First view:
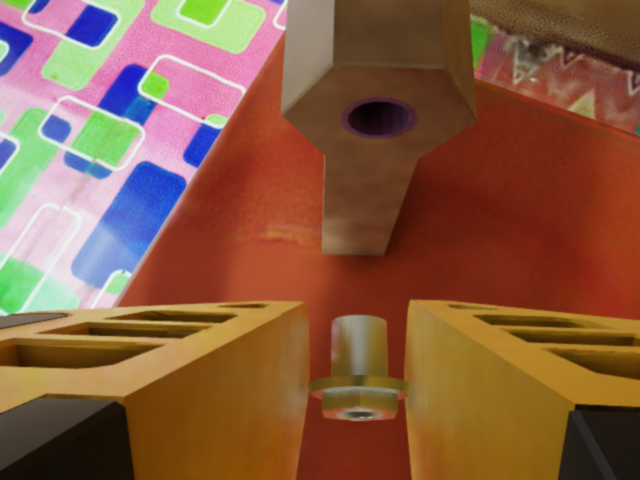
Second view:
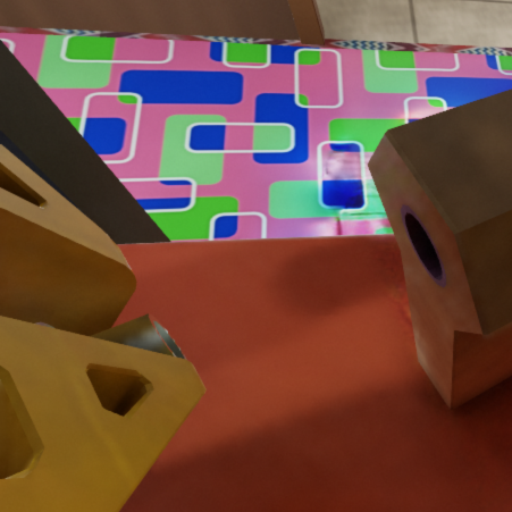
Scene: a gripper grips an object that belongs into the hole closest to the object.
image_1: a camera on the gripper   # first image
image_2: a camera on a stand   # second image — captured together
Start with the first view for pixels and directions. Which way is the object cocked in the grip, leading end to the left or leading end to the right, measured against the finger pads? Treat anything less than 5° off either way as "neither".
neither

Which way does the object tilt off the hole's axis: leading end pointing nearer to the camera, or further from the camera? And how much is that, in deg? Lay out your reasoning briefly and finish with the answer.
If it were straight, the object would be seen about 76° from end-on
It's seen about 74° from end-on
Its back end leans 76 - 74 = 2° nearer to the camera, so its leading end points further from the camera
Answer: further, 2°

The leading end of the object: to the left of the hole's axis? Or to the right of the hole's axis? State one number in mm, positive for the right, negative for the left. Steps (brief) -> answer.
Leading end at (359, 322), hole at (378, 119)
Gap along the axis ≈ 33.0 mm
Pushed straight in, it lands at (360, 124)
Its miss has a component of 18.2 px to the left
Scale that way ≈ 6.19 px/mm
Offset = 18.2 / 6.19 = 2.9 mm
Answer: -2.9

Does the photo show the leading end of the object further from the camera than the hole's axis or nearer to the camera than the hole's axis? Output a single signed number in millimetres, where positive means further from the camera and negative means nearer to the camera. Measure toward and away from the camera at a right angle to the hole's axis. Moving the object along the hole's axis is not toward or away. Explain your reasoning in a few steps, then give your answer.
The first view: leading end at (359, 322), hole at (378, 119)
The second view: leading end at (170, 343), hole at (423, 247)
Let g be the gap along the axis, d the offset away from the first view's camera, and s the offset to the right in the first view
s ≈ -2.9 mm
In the first view it looks 28.8 mm out along the axis: 0.84 g + 0.54 d + 0.01 s = 28.8
In the second view it looks -1.5 mm across the axis (down is positive): 0.57 d + 0.82 s = -1.5
Solving: g = 33.3 mm, d = 1.5 mm
Answer: 1.5

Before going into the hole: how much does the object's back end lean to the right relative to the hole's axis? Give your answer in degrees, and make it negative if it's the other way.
1
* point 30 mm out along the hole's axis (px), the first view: (379, 299)
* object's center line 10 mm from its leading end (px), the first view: (359, 393)
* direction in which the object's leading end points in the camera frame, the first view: [0.02, -0.92, 0.40]
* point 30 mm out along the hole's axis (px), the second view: (201, 344)
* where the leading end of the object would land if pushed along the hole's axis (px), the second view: (414, 239)

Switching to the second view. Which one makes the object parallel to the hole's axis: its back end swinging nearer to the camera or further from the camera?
further

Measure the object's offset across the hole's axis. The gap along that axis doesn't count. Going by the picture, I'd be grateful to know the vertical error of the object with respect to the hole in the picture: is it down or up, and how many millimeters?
Up, 1.4 mm

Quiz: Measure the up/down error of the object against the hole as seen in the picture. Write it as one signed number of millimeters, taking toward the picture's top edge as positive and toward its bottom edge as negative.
+1.4 mm
